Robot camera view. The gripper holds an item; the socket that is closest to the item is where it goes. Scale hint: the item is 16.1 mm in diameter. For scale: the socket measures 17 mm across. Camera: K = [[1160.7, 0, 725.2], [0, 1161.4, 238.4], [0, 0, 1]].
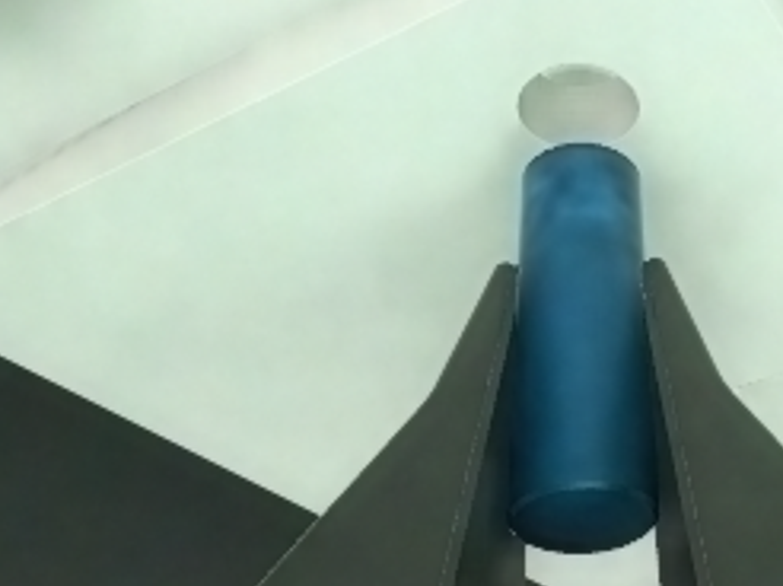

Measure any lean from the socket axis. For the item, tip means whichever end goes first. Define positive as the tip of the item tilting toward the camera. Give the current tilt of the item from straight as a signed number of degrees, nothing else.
-2
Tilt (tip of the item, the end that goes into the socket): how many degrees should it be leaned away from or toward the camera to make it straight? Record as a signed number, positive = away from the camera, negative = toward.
-2°
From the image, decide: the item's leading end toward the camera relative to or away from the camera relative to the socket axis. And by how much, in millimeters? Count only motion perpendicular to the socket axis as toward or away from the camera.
Toward, 1.5 mm
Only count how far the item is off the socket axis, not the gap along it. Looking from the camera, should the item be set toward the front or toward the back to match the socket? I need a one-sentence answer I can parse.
It should be set toward the back.
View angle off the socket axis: 45 degrees
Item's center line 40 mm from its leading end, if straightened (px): x=578, y=450
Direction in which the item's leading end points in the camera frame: [-0.08, -0.76, 0.64]
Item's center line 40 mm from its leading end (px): x=583, y=443
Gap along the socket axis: 15.1 mm
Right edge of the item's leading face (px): x=641, y=183
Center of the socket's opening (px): x=578, y=109
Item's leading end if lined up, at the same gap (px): x=577, y=189
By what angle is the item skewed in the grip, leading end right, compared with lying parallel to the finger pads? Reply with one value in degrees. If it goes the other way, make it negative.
0
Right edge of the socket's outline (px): x=639, y=110
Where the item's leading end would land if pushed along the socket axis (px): x=582, y=102
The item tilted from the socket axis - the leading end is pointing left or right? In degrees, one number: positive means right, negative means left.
-1
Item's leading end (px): x=581, y=182
